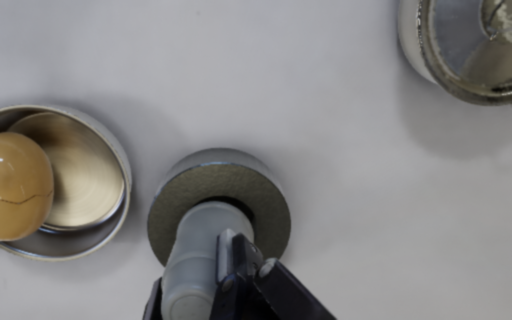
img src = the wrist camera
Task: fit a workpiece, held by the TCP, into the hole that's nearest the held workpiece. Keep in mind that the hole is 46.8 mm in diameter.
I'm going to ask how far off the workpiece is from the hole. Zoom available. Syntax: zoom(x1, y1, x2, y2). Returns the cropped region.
zoom(110, 90, 340, 320)
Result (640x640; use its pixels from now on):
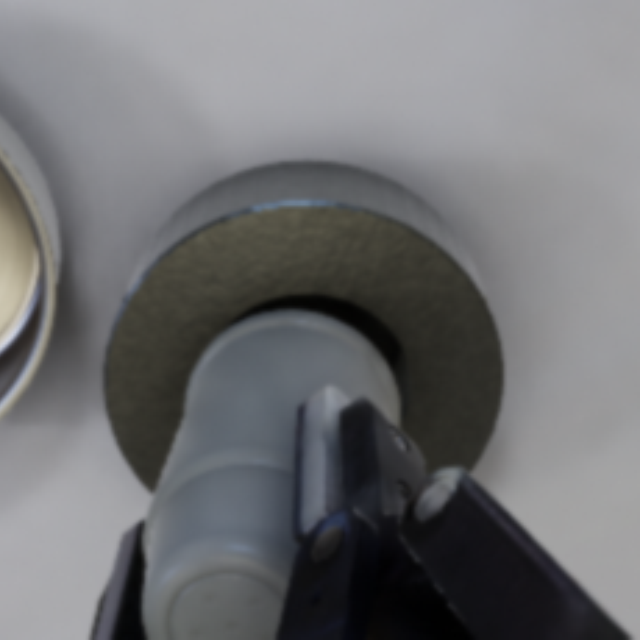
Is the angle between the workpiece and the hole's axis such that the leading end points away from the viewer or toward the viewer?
Away
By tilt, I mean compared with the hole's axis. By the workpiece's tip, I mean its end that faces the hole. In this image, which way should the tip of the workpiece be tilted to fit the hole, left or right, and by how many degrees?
Left, 6 degrees
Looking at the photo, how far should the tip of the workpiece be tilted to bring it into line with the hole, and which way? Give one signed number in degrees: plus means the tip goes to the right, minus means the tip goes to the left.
-6°
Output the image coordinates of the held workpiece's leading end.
(294, 405)
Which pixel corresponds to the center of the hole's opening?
(306, 389)
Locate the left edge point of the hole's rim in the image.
(200, 388)
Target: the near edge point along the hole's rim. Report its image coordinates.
(309, 293)
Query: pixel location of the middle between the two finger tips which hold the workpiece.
(263, 484)
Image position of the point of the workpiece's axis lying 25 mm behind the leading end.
(277, 466)
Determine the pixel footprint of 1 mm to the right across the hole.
4.5
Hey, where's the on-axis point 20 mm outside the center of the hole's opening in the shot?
(305, 438)
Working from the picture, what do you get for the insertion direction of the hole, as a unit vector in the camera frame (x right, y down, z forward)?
[-0.08, -0.33, 0.94]
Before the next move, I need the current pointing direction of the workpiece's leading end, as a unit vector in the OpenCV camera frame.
[0.03, -0.27, 0.96]
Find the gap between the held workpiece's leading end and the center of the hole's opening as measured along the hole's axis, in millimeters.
7
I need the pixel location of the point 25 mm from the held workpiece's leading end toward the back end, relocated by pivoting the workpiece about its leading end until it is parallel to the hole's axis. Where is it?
(292, 472)
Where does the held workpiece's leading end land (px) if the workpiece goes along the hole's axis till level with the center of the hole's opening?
(295, 389)
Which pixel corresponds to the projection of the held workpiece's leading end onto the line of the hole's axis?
(306, 405)
